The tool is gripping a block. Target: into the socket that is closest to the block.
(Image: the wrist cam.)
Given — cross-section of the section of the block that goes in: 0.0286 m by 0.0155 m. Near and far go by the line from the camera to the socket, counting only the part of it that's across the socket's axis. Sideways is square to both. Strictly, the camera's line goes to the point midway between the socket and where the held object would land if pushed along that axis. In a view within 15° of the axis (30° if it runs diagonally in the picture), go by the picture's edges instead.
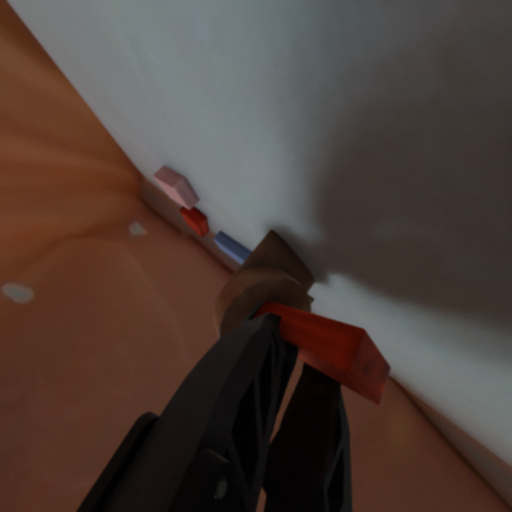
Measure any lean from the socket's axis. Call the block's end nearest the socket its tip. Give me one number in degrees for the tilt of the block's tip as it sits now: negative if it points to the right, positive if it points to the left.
+19.9°
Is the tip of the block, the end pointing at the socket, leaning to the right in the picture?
No
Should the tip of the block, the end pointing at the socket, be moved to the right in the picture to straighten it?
Yes
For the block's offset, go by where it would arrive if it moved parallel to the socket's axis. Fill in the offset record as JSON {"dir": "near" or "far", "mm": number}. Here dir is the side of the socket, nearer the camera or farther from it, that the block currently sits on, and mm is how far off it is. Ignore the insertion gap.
{"dir": "near", "mm": 2.8}
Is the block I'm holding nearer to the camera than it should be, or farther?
It's nearer than it should be.
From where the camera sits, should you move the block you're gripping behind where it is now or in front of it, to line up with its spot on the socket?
Behind
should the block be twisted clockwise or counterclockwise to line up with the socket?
counterclockwise
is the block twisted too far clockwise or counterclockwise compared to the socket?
clockwise
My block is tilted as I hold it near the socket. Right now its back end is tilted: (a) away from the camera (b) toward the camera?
b
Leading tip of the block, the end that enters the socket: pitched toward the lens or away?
Away
